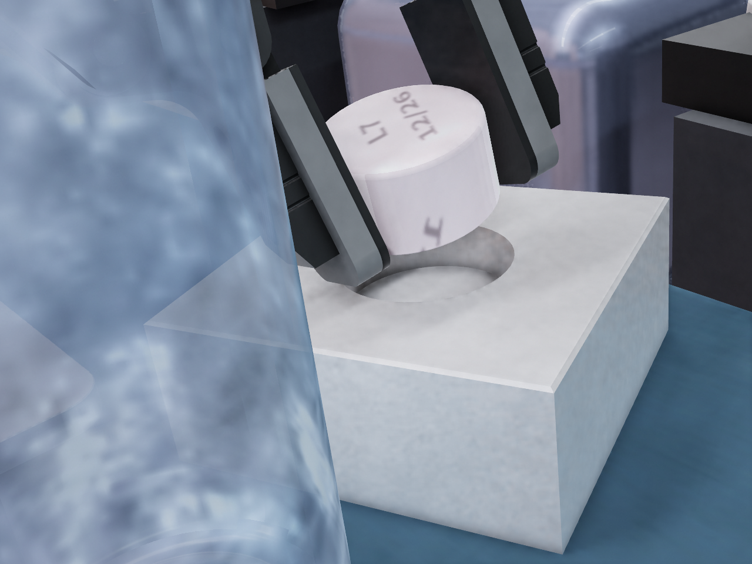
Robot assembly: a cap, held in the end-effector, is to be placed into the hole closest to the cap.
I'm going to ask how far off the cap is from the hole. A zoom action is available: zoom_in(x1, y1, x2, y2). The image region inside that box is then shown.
zoom_in(270, 30, 620, 380)
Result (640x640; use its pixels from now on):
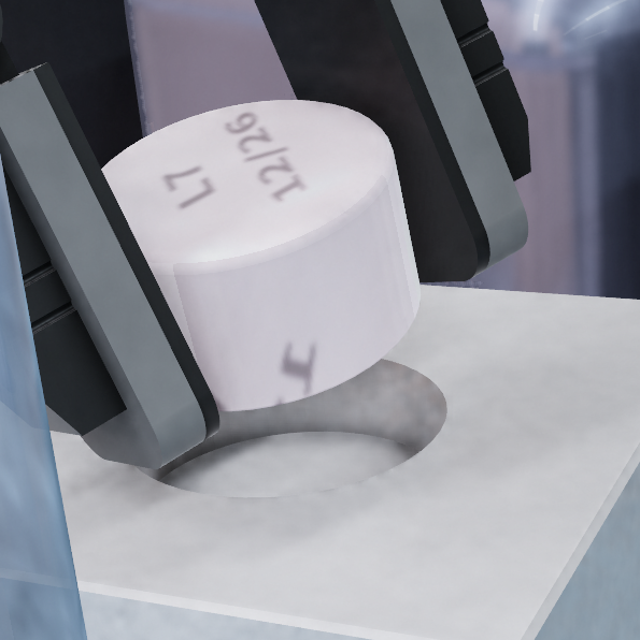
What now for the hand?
Tilt the cap's top 6 degrees right and 10 degrees farther from the camera, pivoting on its leading end. Move the cap 4 mm farther from the camera. Then guide it straight in.
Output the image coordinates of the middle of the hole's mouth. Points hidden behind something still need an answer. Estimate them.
(283, 419)
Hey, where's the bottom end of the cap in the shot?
(265, 318)
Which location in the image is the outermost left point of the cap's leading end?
(114, 351)
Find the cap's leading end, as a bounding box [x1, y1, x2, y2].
[115, 234, 421, 413]
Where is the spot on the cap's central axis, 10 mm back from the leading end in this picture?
(245, 236)
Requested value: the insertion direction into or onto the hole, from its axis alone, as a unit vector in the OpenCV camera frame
[0.13, 0.89, 0.45]
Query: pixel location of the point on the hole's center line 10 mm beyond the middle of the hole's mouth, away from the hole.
(273, 334)
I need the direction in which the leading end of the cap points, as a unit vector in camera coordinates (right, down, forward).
[0.23, 0.78, 0.58]
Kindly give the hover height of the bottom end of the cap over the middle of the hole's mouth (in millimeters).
14
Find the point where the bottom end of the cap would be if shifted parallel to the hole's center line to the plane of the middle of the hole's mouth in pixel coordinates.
(279, 436)
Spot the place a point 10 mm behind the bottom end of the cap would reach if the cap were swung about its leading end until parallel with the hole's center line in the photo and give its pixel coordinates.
(255, 227)
